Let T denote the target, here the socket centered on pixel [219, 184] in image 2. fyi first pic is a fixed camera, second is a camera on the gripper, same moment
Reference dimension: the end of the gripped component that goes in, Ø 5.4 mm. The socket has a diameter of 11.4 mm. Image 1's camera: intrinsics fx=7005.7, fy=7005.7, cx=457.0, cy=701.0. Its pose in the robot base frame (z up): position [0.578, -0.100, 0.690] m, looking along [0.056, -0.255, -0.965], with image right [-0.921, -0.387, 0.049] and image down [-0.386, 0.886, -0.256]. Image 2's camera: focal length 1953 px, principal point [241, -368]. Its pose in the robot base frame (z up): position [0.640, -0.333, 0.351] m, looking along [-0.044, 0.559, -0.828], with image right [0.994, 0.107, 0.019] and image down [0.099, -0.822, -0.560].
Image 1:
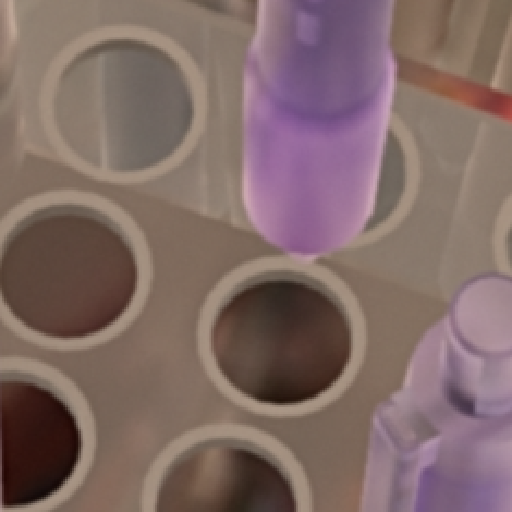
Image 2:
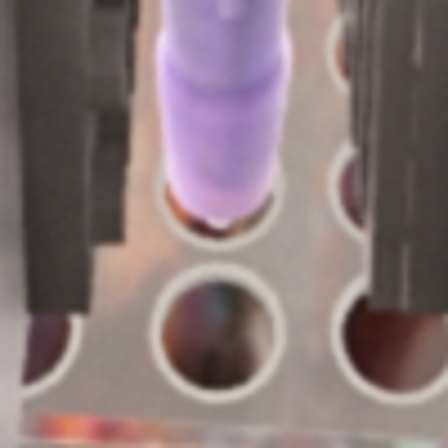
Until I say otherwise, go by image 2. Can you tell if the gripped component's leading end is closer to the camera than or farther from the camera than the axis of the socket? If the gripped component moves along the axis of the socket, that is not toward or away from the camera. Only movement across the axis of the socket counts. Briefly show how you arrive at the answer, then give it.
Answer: Image 2: lower end at [219, 221], socket at [219, 184]
Image 1: lower end at [303, 256], socket at [281, 336]
Let g be the gap along the axis, d the offset away from image 2's camera, and s the offset to the right in image 2
s ≈ 0.1 mm
In image 2 it looks -3.6 mm out along the axis: 0.31 g + 0.95 d = -3.6
In image 1 it looks 6.6 mm out along the axis: 0.31 g - 0.92 d + 0.23 s = 6.6
Solving: g = 5.1 mm, d = -5.4 mm
Answer: closer
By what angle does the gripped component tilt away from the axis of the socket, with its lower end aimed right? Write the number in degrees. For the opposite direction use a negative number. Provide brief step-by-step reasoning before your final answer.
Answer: Lower end at [219, 221]
50 mm back along its center line: [224, 25]
If it were straight, that would be at [225, 28]
The difference has a component of 1.6 px left
At about 12.42 px/mm, that's 1.6 / 12.42 = 0.1 mm
Its rear end leans asin(0.1 / 50) = 0° that way
Answer: 0
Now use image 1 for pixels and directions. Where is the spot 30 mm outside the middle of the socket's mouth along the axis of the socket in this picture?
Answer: [291, 216]
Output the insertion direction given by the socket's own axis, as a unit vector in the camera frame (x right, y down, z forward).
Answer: [-0.05, 0.26, 0.97]
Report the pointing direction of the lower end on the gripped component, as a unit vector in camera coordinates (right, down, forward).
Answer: [-0.05, 0.25, 0.97]
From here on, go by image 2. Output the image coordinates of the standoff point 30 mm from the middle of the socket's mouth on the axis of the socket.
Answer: [222, 78]
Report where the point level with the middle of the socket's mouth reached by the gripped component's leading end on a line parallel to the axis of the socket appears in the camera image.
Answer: [219, 236]
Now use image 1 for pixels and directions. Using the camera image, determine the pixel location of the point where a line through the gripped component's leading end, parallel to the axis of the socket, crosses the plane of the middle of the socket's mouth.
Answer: [301, 275]
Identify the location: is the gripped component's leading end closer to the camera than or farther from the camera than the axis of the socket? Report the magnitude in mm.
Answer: 5.3 mm farther
